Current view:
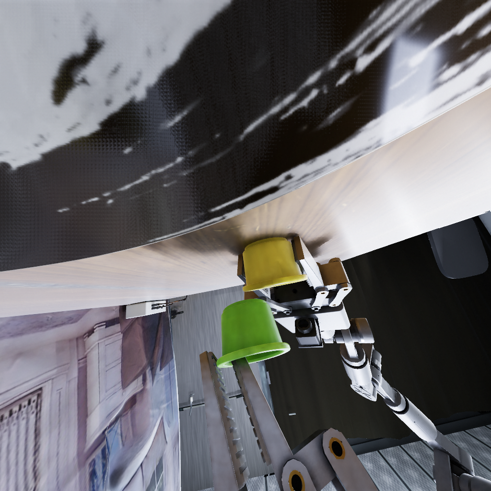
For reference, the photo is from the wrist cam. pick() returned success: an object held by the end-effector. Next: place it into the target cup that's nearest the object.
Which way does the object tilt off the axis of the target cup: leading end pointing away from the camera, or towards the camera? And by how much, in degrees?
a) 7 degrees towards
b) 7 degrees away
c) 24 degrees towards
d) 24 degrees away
d

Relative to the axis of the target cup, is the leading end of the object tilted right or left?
Left

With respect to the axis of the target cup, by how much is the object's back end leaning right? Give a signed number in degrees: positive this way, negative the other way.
3

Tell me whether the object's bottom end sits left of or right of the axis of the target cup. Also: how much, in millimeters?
Left, 28 mm

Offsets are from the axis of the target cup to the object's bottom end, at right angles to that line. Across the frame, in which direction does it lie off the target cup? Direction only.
left
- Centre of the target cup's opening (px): (274, 285)
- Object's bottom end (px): (245, 308)
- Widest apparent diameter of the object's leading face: 45 px
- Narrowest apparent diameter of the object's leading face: 16 px
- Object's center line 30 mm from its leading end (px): (253, 351)
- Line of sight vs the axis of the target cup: 89 degrees
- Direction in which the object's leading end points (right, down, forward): [-0.18, -0.74, 0.65]
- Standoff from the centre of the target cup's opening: 13 mm
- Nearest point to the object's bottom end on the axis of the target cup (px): (278, 301)
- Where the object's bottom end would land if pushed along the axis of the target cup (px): (242, 292)
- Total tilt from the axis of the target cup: 24 degrees
